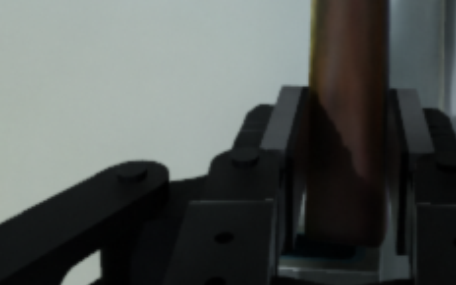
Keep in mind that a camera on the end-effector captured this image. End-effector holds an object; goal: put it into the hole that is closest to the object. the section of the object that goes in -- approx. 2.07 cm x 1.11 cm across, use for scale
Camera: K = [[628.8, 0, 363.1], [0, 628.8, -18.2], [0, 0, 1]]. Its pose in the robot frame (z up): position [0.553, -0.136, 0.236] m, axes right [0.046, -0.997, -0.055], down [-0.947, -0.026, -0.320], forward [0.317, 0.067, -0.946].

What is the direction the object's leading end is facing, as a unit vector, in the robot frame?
[-0.92, 0.00, -0.40]
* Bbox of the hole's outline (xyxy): [267, 232, 358, 260]
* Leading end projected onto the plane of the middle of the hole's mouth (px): [346, 245]
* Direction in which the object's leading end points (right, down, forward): [-0.02, 1.00, 0.09]
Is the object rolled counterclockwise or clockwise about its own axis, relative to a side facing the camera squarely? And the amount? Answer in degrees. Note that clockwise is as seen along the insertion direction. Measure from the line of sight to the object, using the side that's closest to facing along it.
Clockwise, 13°
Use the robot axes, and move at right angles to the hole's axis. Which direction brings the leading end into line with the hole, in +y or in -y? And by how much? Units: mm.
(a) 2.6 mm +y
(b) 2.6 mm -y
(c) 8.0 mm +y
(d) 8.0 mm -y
c
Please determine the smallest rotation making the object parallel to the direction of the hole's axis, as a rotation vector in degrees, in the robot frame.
[0, 1, 0]
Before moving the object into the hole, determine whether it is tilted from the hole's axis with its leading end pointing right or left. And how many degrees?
0°
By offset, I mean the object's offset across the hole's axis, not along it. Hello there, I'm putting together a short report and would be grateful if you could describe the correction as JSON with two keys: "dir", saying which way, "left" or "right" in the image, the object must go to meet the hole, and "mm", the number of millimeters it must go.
{"dir": "left", "mm": 8.0}
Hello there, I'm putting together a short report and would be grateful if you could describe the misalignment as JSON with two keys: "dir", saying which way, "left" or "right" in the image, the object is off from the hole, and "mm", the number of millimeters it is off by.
{"dir": "right", "mm": 8.0}
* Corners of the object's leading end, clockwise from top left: [314, 224], [388, 233], [380, 253], [302, 242]
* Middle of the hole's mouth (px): [314, 245]
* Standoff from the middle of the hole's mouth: 2.1 mm
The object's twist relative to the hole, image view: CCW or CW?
CW
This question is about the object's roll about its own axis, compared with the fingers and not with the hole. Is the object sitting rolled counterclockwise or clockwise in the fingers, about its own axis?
Clockwise
